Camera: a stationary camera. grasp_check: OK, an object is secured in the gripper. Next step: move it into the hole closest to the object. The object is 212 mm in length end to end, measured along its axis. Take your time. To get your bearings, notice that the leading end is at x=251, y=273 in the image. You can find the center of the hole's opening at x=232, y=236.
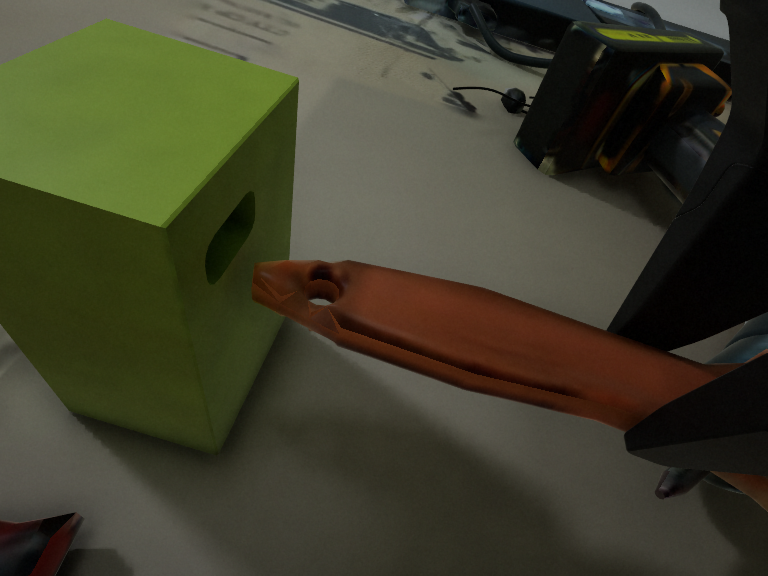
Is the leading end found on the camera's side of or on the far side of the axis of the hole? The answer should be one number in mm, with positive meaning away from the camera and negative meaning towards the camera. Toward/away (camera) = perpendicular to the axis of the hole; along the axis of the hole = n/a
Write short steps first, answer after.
Leading end at x=251, y=273, hole at x=232, y=236
Gap along the axis ≈ 3.4 mm
Pushed straight in, it lands at x=237, y=269
Its miss has a component of 14.1 px away from the camera
Scale that way ≈ 1.56 px/mm
Offset = 14.1 / 1.56 = 9.0 mm
Answer: 9.0

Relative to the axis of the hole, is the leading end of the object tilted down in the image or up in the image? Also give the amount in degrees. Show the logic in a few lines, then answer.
Leading end at x=251, y=273
50 mm back along its center line: x=455, y=334
If it were straight, that would be at x=455, y=335
The difference has a component of 1.4 px up in the image
At about 4.27 px/mm, that's 1.4 / 4.27 = 0.3 mm
Its tail end leans asin(0.3 / 50) = 0° that way
Answer: 0 degrees

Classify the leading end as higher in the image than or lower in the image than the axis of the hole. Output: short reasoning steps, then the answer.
Leading end at x=251, y=273, hole at x=232, y=236
Gap along the axis ≈ 3.4 mm
Pushed straight in, it lands at x=237, y=269
Its miss has a component of 29.9 px down in the image
Scale that way ≈ 4.47 px/mm
Offset = 29.9 / 4.47 = 6.7 mm
Answer: Lower

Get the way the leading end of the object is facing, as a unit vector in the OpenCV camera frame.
[-0.96, -0.29, 0.00]

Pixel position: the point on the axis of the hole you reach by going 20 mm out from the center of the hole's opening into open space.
x=322, y=263

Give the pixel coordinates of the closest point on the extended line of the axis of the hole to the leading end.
x=248, y=241

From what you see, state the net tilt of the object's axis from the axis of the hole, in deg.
1 degree
